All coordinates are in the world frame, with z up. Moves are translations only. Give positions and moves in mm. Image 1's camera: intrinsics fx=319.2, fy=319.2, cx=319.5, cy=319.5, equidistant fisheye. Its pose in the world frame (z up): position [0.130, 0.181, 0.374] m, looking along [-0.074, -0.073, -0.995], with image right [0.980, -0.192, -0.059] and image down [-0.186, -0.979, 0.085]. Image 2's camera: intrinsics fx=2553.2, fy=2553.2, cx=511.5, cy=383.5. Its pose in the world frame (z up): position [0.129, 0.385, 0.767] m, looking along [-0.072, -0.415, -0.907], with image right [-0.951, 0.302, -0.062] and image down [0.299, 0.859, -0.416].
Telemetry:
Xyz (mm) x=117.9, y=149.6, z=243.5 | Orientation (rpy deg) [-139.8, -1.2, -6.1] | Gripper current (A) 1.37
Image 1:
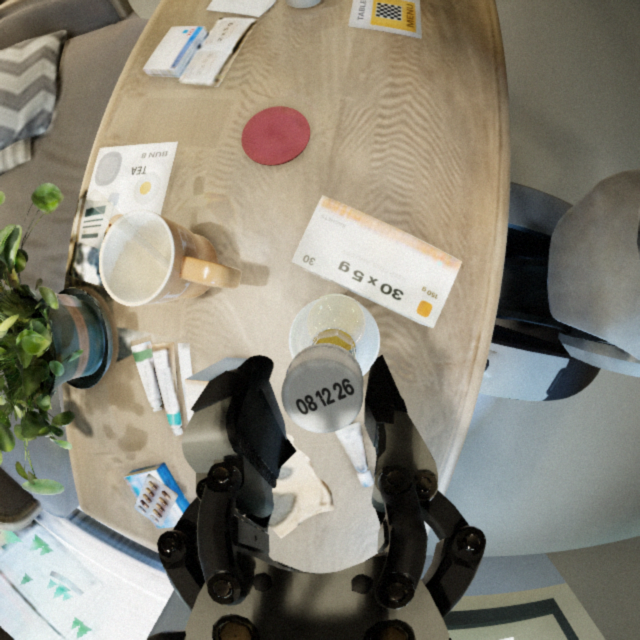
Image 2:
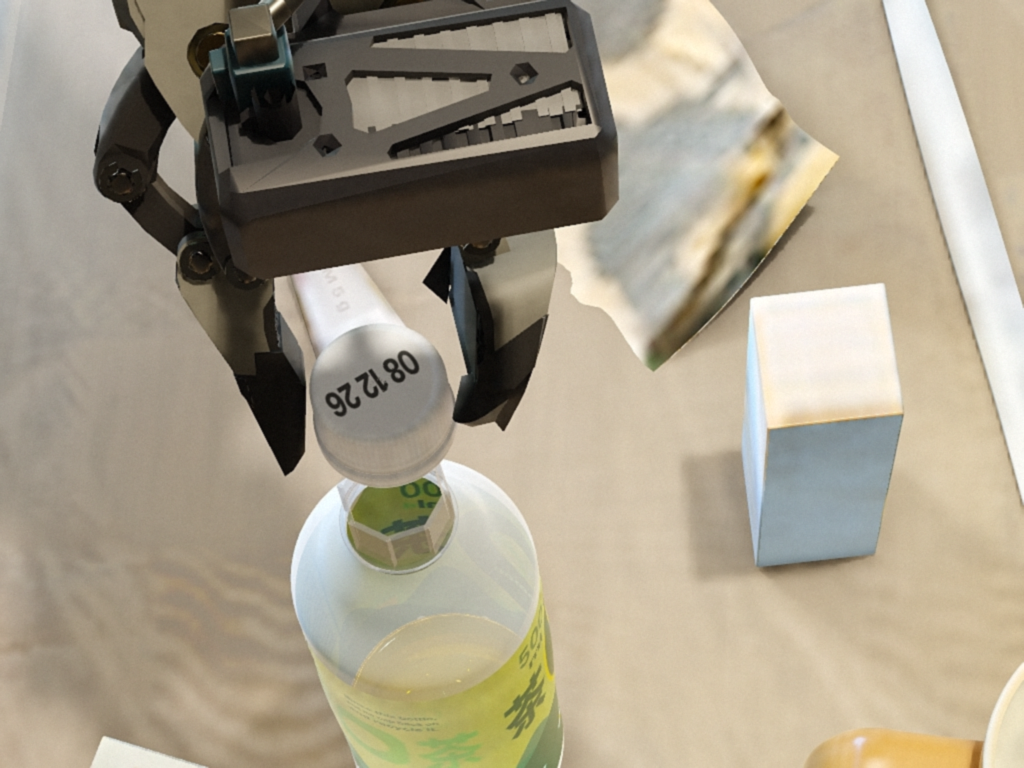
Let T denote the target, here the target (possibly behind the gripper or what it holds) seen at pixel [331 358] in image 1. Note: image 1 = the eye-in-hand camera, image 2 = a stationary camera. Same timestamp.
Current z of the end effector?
243.5
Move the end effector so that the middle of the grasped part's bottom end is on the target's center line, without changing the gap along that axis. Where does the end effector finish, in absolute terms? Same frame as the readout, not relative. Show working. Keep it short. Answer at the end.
Now at x=117.9, y=149.6, z=243.5
Move by x=2.5, y=2.2, z=0.0
x: 117.9 + 2.5 = 120.4
y: 149.6 + 2.2 = 151.8
z: 243.5 + 0.0 = 243.5
So: x=120.4, y=151.8, z=243.5
